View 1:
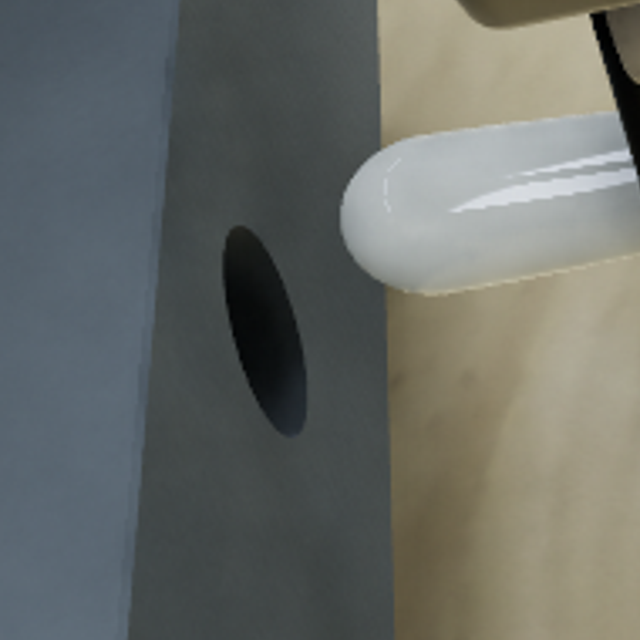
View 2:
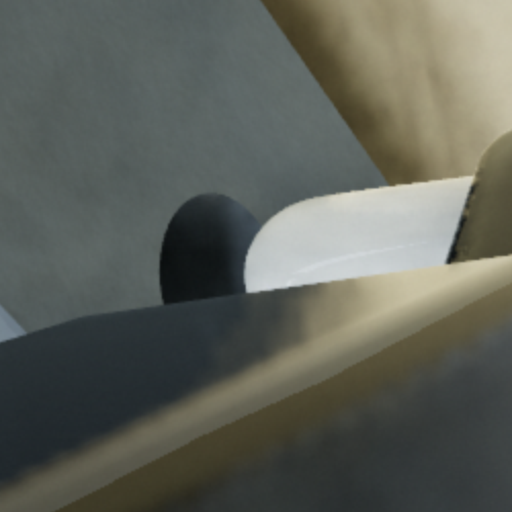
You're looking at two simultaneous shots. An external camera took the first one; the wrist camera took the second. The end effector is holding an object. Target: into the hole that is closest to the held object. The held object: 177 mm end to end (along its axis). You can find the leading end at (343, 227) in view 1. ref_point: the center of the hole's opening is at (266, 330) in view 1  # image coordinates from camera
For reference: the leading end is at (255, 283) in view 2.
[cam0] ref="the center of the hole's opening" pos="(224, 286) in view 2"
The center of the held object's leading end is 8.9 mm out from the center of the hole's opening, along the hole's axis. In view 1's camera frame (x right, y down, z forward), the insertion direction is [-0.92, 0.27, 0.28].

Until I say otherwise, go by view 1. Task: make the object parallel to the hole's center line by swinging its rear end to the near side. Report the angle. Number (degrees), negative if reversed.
-1
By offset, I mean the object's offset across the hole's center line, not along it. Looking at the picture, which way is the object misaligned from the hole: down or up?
Up
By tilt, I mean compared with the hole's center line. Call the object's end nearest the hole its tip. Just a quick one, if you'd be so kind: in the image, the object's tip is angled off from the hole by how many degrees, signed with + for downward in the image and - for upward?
-7°
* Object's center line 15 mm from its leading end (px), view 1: (520, 198)
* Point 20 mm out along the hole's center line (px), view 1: (492, 266)
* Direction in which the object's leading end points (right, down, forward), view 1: [-0.94, 0.16, 0.29]
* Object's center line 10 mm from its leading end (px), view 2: (351, 269)
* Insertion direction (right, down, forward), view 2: [-0.82, 0.17, 0.55]
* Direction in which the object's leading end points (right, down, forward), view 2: [-0.88, 0.17, 0.45]
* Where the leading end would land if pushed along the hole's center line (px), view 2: (181, 295)
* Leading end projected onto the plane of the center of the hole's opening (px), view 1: (244, 257)
